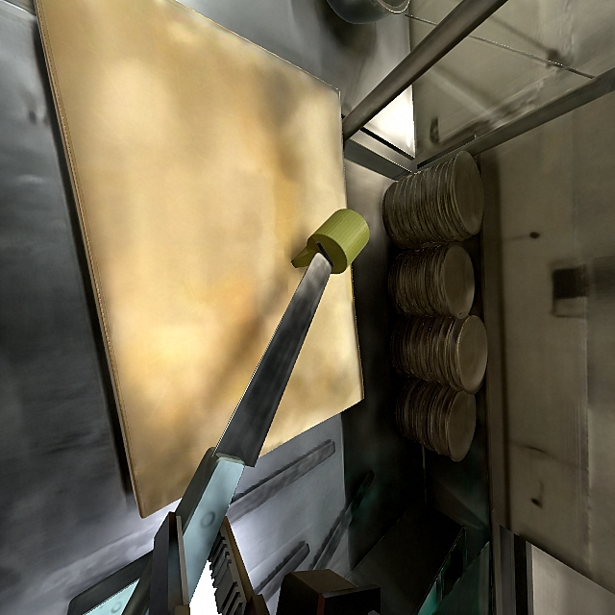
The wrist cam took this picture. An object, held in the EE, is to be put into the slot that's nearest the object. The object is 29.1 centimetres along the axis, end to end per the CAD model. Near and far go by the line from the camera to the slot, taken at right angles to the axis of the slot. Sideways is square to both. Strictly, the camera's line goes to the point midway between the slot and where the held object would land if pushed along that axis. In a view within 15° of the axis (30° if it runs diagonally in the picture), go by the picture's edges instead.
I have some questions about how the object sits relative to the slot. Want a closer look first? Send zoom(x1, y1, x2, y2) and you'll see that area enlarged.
zoom(240, 200, 390, 350)
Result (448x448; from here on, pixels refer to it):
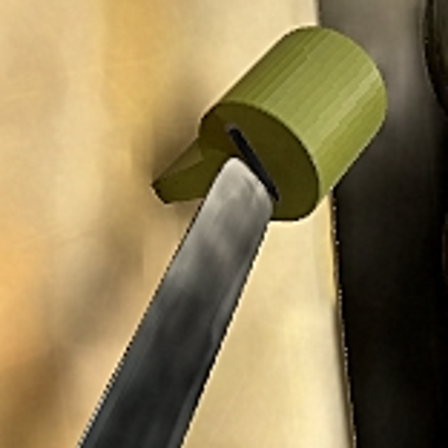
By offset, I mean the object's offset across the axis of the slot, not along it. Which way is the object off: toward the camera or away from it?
Toward the camera, 8.3 mm.
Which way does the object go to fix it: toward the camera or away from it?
Away from the camera, 8.3 mm.
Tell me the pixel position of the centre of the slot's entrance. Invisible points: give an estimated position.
x=256, y=166
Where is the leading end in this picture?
x=253, y=176
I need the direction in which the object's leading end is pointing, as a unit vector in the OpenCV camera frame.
[0.36, -0.83, 0.43]
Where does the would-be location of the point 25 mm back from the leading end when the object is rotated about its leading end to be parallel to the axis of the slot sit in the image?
x=208, y=227
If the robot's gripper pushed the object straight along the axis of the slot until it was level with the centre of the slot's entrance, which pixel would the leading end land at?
x=270, y=157
